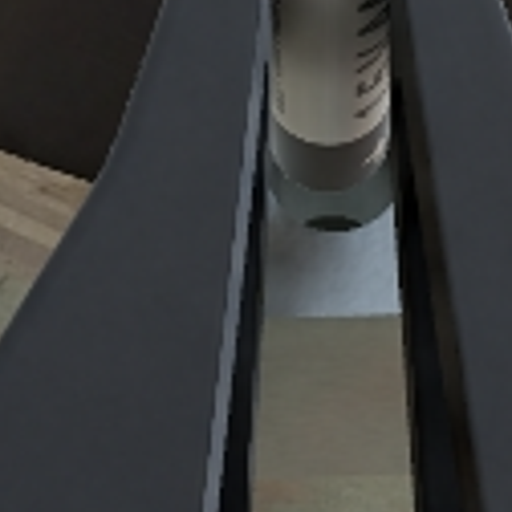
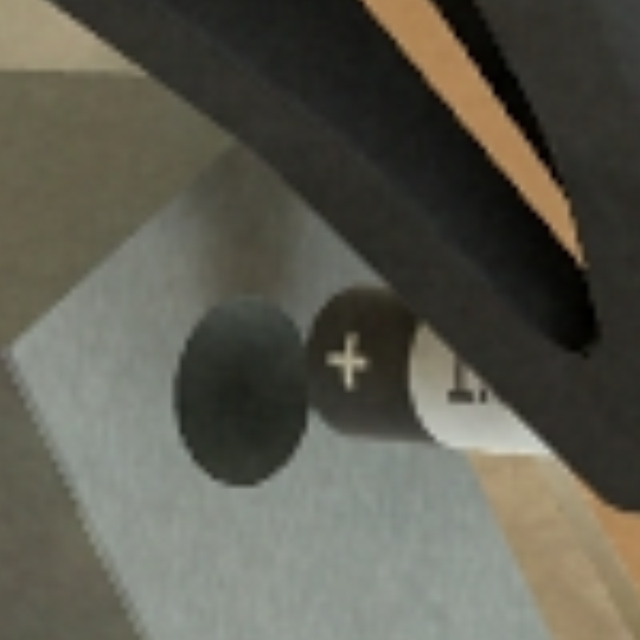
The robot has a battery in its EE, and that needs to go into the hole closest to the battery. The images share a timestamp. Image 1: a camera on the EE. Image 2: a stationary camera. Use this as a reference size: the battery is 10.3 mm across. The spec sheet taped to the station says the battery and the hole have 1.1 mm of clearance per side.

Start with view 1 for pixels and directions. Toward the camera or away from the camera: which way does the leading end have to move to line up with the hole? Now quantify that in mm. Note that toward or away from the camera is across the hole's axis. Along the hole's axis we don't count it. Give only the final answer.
2.5 mm away
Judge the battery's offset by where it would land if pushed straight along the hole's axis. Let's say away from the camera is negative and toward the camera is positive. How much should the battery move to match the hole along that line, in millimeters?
-2.5 mm
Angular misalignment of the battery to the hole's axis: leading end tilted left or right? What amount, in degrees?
1° right
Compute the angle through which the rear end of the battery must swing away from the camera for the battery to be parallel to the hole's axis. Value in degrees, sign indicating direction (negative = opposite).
-1
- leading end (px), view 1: (328, 147)
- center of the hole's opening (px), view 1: (335, 168)
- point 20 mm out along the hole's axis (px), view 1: (338, 69)
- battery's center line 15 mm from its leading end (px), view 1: (329, 67)
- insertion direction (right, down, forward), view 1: [-0.02, 0.53, 0.85]
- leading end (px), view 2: (342, 360)
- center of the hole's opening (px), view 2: (243, 391)
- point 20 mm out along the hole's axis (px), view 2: (458, 406)
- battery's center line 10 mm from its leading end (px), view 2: (452, 368)
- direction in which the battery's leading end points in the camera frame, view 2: [-0.70, -0.08, 0.71]
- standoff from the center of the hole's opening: 10.0 mm
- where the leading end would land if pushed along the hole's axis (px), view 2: (236, 353)
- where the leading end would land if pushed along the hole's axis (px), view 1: (327, 193)
